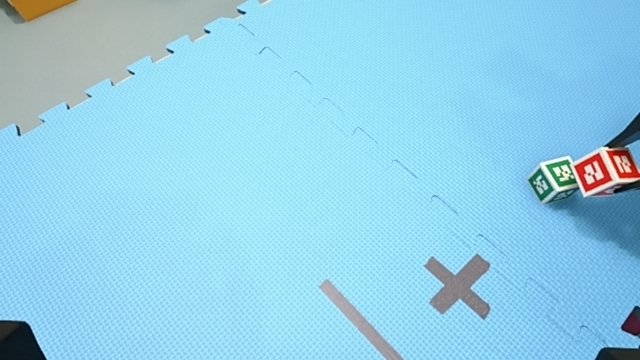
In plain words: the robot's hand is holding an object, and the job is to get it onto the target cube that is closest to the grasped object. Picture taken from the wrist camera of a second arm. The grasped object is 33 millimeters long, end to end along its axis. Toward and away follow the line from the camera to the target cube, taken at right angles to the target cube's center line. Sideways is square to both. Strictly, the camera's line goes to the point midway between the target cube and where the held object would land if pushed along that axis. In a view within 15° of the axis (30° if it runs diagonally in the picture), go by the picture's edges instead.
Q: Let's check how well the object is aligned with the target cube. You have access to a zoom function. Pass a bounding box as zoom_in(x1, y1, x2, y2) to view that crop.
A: zoom_in(490, 120, 640, 270)
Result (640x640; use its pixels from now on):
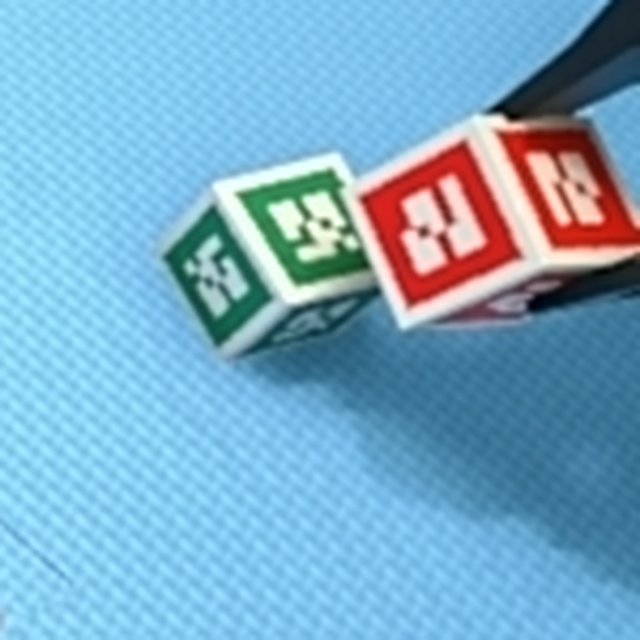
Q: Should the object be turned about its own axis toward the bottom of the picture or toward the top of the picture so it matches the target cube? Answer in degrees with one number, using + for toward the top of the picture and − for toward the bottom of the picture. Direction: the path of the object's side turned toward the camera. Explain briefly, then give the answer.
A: Across its lower end, its midline runs from (395, 188) to (458, 328)
Matched to the target cube, that would run from (389, 189) to (463, 327)
So it's rolled about 6° toward the top of the picture
=> -6
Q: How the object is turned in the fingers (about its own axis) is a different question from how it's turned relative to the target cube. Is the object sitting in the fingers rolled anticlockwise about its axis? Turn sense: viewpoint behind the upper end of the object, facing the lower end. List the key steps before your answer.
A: Across its lower end, its midline runs from (395, 188) to (458, 328)
Square in the fingers, that would run from (387, 189) to (466, 326)
So it's rolled about 8° clockwise
=> No
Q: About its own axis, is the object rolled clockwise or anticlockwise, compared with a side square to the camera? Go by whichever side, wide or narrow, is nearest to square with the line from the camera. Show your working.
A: Across its lower end, its midline runs from (395, 188) to (458, 328)
Square to the camera, that would run from (380, 191) to (473, 324)
So it's rolled about 17° clockwise
=> Clockwise
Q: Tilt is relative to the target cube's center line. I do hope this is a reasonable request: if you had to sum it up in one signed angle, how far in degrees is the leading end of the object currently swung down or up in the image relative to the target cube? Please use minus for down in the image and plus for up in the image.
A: +12°
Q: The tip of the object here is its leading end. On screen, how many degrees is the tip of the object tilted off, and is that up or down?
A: 12°, up
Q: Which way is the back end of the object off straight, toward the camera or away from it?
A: Away from the camera, by 11°.
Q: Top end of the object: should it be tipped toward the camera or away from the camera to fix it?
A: toward
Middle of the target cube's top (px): (314, 226)
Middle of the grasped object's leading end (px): (426, 257)
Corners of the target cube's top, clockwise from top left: (212, 183), (337, 152), (418, 271), (289, 304)
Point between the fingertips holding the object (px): (486, 237)
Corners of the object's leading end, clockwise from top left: (338, 189), (450, 187), (514, 325), (400, 330)
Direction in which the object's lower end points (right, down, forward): [-0.28, 0.41, 0.87]
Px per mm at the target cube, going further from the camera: 3.5
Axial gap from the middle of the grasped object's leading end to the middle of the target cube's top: 20.0 mm
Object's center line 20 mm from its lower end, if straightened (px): (485, 209)
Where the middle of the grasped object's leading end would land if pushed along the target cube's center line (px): (372, 300)
